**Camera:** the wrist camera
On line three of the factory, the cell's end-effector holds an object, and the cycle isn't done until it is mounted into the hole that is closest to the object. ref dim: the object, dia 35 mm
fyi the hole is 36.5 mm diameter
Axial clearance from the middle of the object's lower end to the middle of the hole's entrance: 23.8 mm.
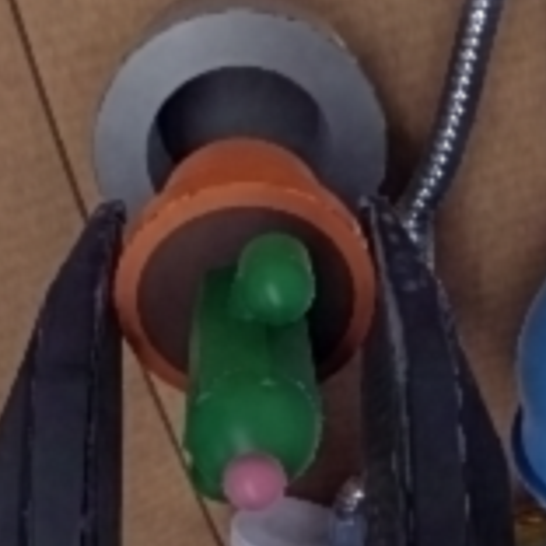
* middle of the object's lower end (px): (242, 214)
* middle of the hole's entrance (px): (239, 156)
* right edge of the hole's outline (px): (333, 152)
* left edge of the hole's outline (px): (145, 159)
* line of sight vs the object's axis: 25°
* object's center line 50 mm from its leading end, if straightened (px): (248, 396)
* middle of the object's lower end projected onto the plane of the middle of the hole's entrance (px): (240, 164)
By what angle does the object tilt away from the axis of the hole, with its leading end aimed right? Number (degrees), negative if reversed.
0
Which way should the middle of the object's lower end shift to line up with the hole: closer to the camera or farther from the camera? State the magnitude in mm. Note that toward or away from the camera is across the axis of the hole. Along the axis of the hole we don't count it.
closer, 1.6 mm
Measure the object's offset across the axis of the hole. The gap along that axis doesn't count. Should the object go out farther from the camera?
No
